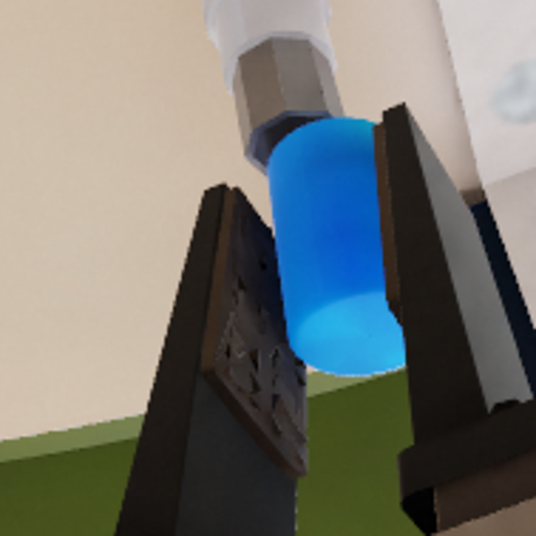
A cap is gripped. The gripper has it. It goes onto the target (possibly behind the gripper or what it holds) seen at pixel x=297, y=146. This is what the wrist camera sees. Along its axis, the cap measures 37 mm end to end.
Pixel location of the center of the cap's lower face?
(336, 165)

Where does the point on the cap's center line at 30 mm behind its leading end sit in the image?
(362, 300)

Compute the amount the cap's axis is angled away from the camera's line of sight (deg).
46.3 degrees

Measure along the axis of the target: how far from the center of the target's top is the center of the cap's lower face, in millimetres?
5.0 mm

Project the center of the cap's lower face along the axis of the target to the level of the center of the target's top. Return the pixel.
(330, 145)

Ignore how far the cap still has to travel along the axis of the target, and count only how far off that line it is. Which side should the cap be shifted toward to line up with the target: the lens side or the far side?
the lens side

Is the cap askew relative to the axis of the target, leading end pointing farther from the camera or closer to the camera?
Farther

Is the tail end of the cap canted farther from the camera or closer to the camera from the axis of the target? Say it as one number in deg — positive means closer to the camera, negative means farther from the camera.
+3.0
